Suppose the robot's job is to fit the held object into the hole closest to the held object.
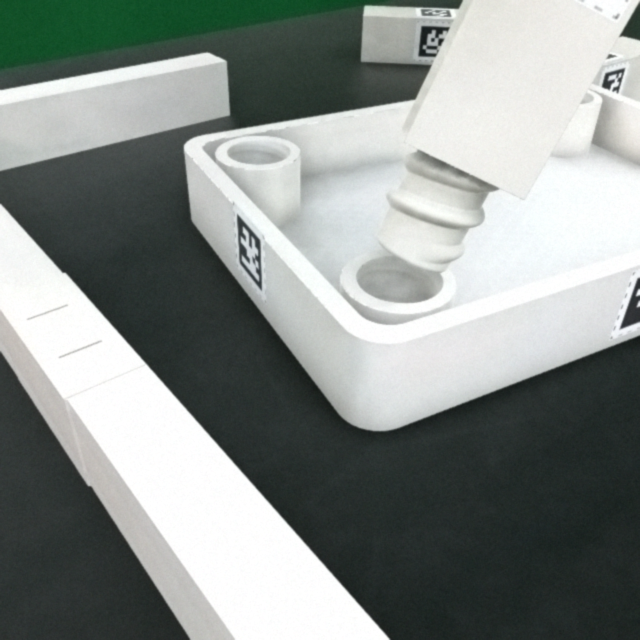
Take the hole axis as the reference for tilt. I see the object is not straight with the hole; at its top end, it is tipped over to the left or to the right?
It is tipped to the right.

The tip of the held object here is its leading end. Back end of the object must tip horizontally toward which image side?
Left

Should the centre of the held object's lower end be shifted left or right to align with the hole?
Left

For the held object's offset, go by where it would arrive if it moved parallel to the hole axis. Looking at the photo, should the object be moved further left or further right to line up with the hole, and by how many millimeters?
Further left, 1.9 mm

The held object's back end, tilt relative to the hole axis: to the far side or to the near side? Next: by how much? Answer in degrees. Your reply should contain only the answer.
Far side, 15.7°

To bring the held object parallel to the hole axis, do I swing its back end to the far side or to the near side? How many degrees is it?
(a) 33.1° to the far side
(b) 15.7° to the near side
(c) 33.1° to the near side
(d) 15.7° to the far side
b

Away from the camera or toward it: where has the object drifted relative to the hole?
Toward it

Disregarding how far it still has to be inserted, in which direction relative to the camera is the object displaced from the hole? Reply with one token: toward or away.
toward

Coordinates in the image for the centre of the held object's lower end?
(409, 254)

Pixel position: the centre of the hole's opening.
(399, 278)

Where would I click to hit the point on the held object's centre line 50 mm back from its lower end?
(509, 63)

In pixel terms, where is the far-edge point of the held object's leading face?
(407, 243)

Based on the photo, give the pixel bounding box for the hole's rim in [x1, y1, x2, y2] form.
[356, 256, 442, 303]

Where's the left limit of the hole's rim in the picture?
(356, 274)

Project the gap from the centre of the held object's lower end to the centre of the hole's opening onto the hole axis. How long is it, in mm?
15.2 mm

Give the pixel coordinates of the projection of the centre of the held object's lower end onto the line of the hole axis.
(404, 231)

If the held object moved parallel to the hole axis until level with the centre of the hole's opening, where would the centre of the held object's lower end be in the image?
(404, 303)

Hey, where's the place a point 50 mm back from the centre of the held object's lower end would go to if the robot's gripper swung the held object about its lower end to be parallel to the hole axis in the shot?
(432, 51)
